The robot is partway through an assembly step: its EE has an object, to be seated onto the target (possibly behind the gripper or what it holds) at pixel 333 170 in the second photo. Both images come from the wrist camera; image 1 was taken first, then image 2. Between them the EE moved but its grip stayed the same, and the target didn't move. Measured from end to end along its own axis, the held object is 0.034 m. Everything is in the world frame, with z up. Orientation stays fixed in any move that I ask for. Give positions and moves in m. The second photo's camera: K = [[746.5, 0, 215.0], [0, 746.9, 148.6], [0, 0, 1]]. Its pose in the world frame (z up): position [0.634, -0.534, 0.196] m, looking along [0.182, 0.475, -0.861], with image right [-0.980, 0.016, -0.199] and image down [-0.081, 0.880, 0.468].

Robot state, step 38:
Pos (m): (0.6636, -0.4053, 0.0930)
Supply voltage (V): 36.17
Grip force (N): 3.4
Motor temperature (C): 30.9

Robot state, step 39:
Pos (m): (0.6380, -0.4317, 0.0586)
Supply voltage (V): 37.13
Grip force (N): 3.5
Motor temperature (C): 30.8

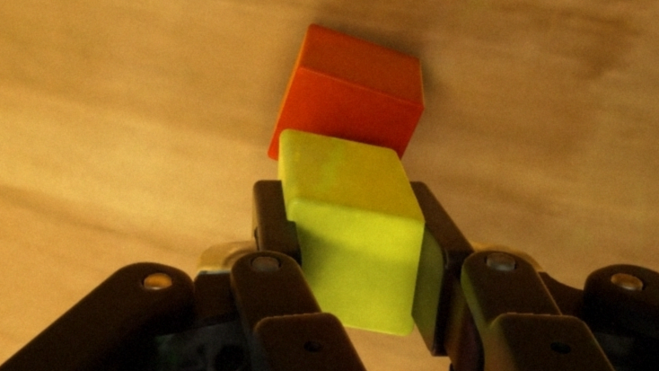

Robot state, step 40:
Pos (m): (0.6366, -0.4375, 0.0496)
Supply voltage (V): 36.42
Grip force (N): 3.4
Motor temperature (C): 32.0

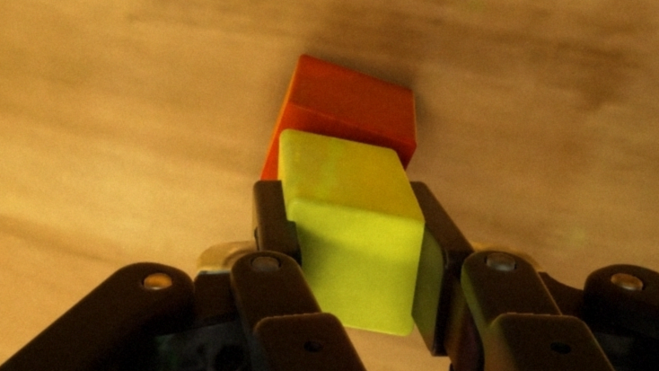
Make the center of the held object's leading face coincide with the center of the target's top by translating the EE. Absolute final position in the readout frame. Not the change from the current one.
(0.6374, -0.4402, 0.0446)
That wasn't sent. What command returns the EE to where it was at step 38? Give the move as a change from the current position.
(0.0270, 0.0322, 0.0434)
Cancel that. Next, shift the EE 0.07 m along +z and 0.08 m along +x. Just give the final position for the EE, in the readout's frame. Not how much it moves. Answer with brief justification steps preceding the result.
Now at (0.6366, -0.4375, 0.0496)
Move by (0.0800, 0.0000, 0.0700)
x: 0.6366 + 0.0800 = 0.7166
y: -0.4375 + 0.0000 = -0.4375
z: 0.0496 + 0.0700 = 0.1196
So: (0.7166, -0.4375, 0.1196)
